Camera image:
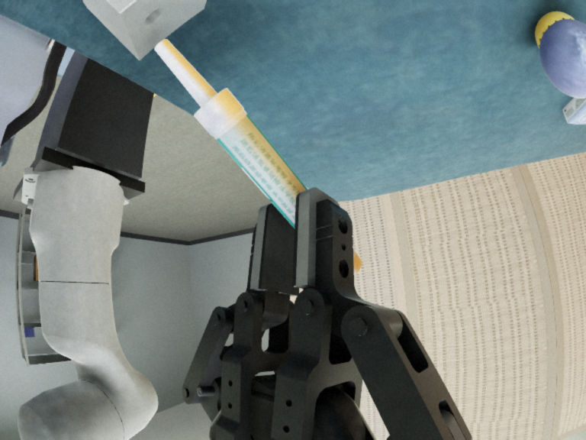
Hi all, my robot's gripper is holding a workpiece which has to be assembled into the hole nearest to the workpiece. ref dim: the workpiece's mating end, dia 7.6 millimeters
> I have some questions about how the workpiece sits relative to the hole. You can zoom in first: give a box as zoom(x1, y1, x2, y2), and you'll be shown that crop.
zoom(90, 0, 230, 140)
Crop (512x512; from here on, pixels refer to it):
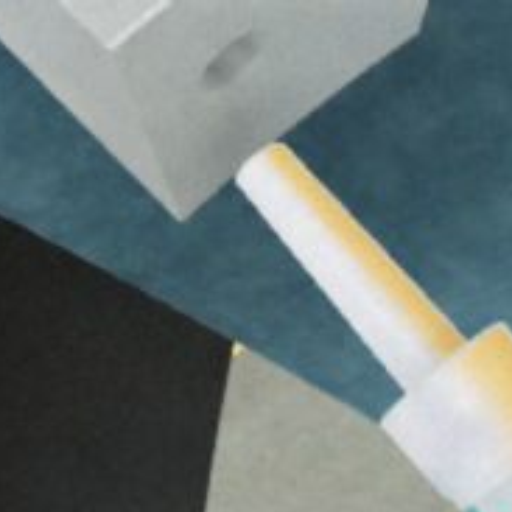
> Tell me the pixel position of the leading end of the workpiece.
[259, 162]
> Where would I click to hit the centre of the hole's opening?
[231, 61]
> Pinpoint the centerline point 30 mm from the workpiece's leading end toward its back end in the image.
[439, 370]
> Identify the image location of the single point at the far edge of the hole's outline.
[240, 71]
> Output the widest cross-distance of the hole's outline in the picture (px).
87 px
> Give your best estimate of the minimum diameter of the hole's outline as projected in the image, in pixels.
28 px
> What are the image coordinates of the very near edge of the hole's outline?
[222, 50]
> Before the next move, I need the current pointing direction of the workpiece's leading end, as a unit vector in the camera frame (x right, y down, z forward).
[-0.58, -0.67, -0.46]
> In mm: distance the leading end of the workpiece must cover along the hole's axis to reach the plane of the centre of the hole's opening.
9.6 mm
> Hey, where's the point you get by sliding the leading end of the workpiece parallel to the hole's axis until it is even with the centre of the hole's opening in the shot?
[202, 105]
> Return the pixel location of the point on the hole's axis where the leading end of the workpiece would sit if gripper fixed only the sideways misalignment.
[290, 120]
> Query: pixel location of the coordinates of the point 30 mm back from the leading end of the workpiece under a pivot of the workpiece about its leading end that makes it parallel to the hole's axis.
[451, 360]
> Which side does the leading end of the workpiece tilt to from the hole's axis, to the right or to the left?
right
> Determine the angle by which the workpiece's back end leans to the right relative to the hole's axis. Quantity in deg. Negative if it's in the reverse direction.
-3
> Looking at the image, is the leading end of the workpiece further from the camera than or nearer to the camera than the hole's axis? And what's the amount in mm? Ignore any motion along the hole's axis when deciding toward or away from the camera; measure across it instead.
further, 3.6 mm
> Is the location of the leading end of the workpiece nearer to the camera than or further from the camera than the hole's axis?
further
